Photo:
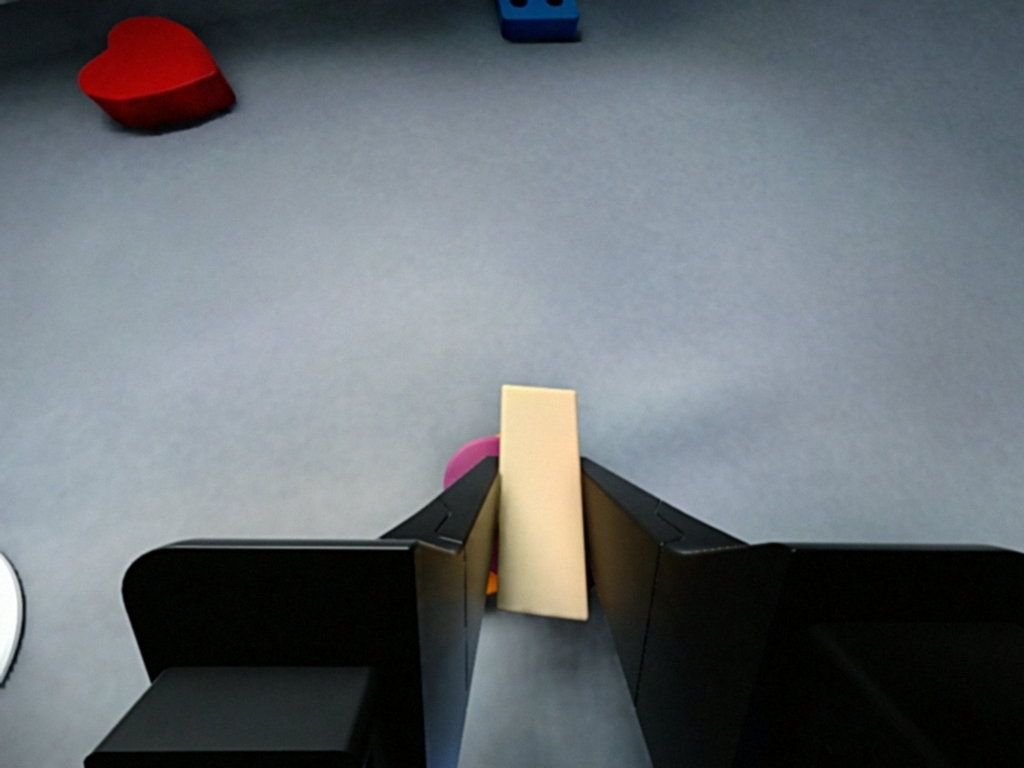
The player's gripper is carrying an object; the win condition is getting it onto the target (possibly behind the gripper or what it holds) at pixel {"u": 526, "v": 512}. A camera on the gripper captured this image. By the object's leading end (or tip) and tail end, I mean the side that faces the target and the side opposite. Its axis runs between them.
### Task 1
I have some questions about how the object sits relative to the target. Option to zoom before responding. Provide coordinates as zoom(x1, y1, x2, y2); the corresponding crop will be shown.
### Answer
zoom(280, 290, 690, 700)
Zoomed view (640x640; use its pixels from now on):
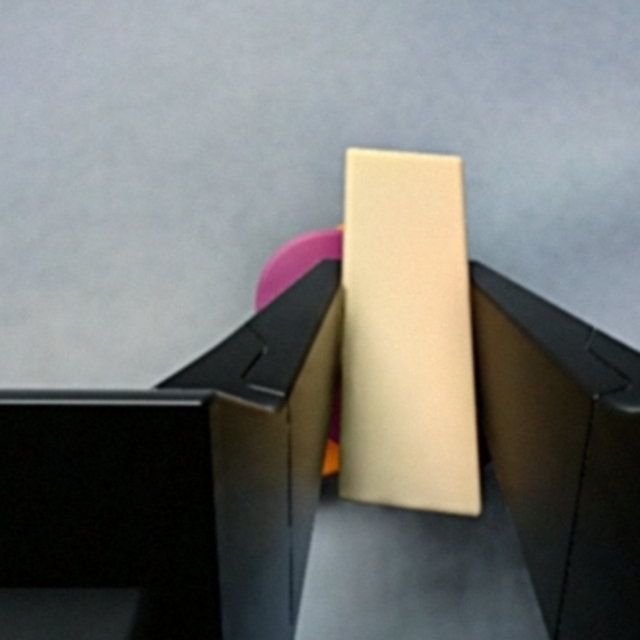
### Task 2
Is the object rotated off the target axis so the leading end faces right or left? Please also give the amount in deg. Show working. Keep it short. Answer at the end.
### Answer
Leading end at [396, 314]
20 mm back along its center line: [407, 316]
If it were straight, that would be at [409, 318]
The difference has a component of 2.0 px left
At about 5.7 px/mm, that's 2.0 / 5.7 = 0.4 mm
Its tail end leans asin(0.4 / 20) = 1° that way, so its leading end points right
Answer: Right, 1 deg
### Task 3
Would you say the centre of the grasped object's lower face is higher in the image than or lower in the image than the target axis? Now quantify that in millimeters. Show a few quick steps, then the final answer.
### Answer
Leading end at [396, 314], target at [384, 347]
Gap along the axis ≈ 1.3 mm
Pushed straight on, it lands at [395, 313]
Its miss has a component of 34.0 px up in the image
Scale that way ≈ 5.0 px/mm
Offset = 34.0 / 5.0 = 6.8 mm
Answer: Higher, 6.8 mm
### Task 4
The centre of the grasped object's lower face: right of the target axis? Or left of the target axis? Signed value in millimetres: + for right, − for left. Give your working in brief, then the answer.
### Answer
Leading end at [396, 314], target at [384, 347]
Gap along the axis ≈ 1.3 mm
Pushed straight on, it lands at [395, 313]
Its miss has a component of 10.9 px right
Scale that way ≈ 4.72 px/mm
Offset = 10.9 / 4.72 = 2.3 mm
Answer: +2.3
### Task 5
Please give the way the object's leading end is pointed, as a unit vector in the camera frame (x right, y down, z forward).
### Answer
[-0.04, 0.27, 0.96]
